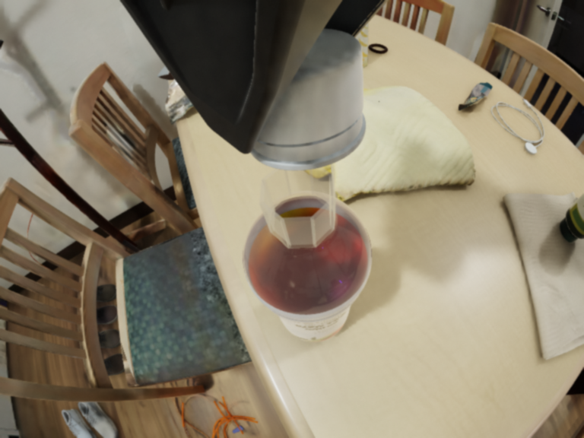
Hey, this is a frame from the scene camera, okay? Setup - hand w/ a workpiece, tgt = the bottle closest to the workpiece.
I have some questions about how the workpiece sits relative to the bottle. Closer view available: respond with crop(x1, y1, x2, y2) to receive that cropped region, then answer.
crop(160, 20, 380, 240)
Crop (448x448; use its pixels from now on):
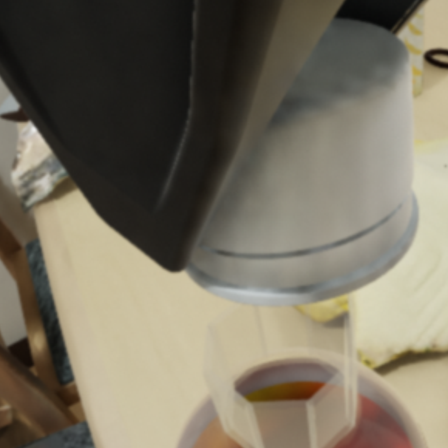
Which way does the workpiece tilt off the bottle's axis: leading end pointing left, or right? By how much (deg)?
3.4° right
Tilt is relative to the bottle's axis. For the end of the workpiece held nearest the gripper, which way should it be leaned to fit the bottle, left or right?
right
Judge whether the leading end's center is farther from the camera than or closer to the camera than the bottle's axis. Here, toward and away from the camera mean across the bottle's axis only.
Farther
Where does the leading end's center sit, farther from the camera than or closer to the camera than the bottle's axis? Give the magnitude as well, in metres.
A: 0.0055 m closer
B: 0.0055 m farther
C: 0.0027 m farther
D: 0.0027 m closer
C
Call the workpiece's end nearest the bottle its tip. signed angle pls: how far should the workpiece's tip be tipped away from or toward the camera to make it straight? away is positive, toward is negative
+3.0°
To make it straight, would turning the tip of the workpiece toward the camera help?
No
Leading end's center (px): [295, 221]
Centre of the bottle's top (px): [278, 342]
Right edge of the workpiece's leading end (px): [414, 203]
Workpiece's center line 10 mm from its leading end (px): [283, 156]
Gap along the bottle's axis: 0.0219 m
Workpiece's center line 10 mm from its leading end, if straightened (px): [288, 157]
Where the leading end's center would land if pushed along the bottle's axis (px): [306, 325]
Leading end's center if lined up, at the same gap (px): [260, 239]
